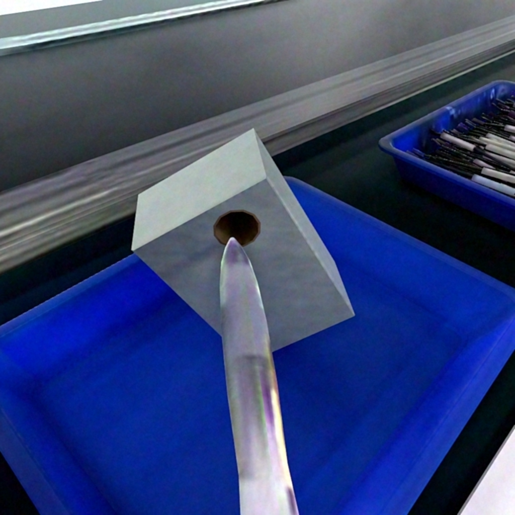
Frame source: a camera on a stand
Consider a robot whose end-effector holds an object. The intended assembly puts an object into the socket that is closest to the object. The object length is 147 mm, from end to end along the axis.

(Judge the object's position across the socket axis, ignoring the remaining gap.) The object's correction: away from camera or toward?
Toward the camera.

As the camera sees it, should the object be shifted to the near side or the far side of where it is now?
the near side

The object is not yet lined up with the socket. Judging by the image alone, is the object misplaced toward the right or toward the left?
Toward the left

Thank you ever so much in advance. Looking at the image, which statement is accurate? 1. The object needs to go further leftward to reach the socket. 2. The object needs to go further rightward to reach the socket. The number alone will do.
2
